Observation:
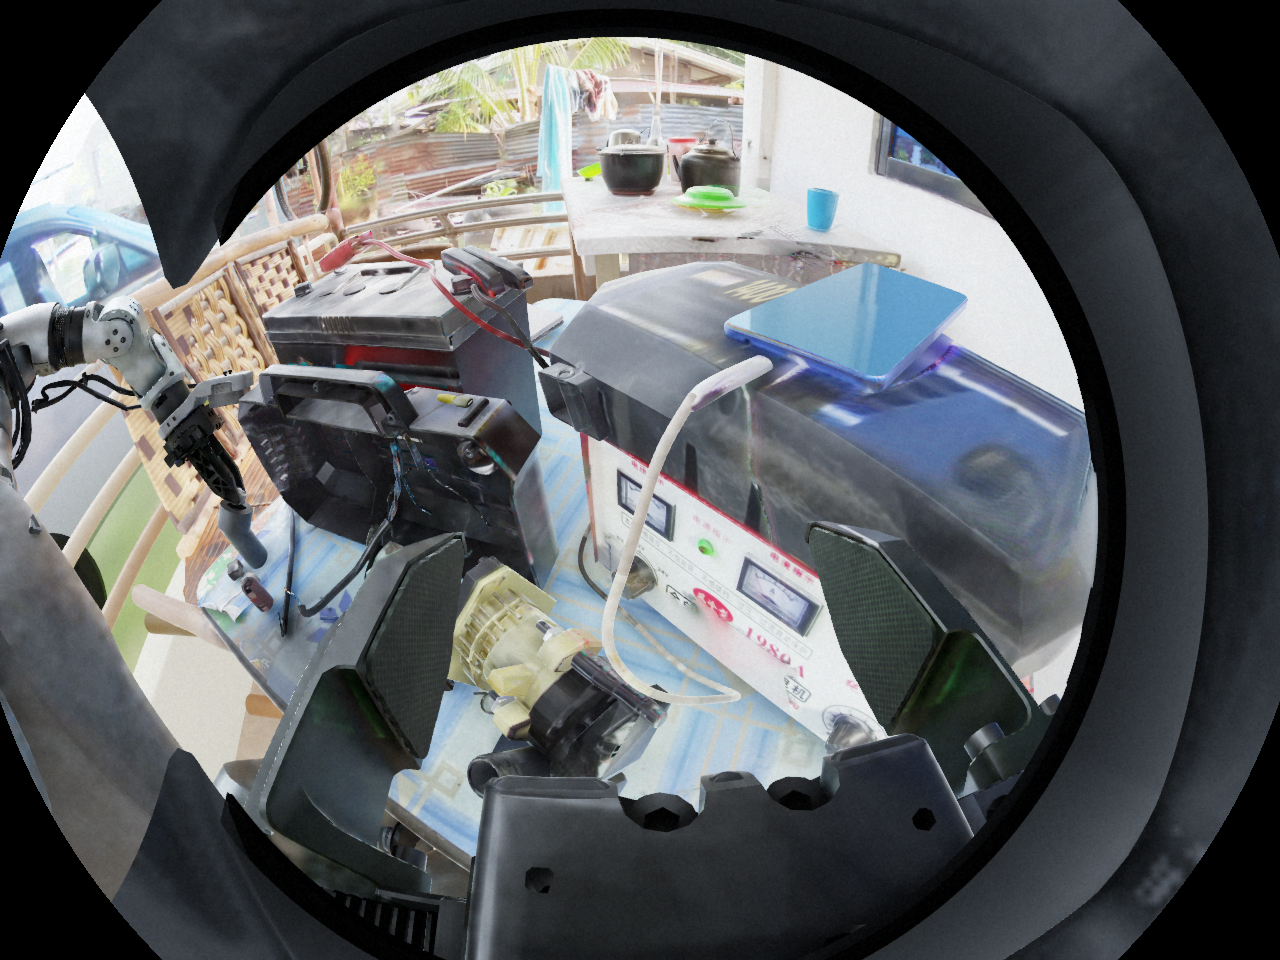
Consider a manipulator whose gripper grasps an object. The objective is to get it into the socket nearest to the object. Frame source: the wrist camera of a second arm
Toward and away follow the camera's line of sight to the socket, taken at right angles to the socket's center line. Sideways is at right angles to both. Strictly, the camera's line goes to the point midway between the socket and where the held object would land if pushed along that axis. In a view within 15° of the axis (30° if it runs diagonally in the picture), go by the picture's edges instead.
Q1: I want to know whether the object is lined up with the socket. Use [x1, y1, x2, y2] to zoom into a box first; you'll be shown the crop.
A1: [180, 460, 280, 560]
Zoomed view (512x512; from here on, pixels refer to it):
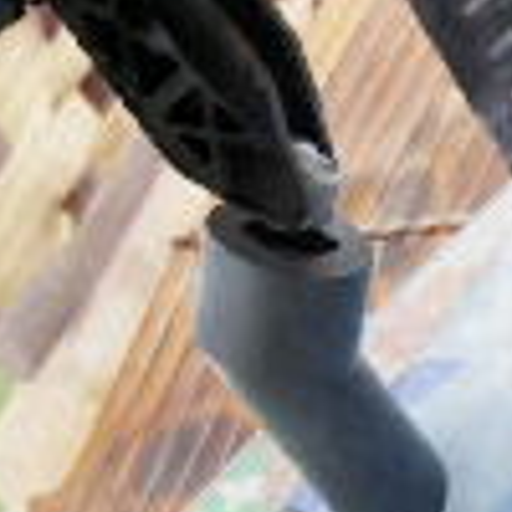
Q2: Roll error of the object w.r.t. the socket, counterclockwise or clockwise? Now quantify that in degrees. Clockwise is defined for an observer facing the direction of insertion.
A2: Hard to tell from this view: probably between 22.0° clockwise and 8.0° counterclockwise. I'd look again from closer, or from another side.
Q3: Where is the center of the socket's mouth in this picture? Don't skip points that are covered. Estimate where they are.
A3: (290, 236)
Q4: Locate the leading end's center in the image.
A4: (283, 210)
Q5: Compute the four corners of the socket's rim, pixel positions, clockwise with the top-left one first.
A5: (232, 224), (291, 211), (348, 247), (289, 262)
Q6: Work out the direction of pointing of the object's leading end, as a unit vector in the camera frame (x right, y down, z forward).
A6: [-0.43, 0.90, 0.04]
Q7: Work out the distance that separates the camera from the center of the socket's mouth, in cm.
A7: 55.3 cm
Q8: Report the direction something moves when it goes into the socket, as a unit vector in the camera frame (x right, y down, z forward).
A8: [-0.38, 0.92, 0.08]
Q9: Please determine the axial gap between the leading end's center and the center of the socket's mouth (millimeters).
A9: 4.7 mm
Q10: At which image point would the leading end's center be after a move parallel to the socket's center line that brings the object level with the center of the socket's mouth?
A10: (279, 231)
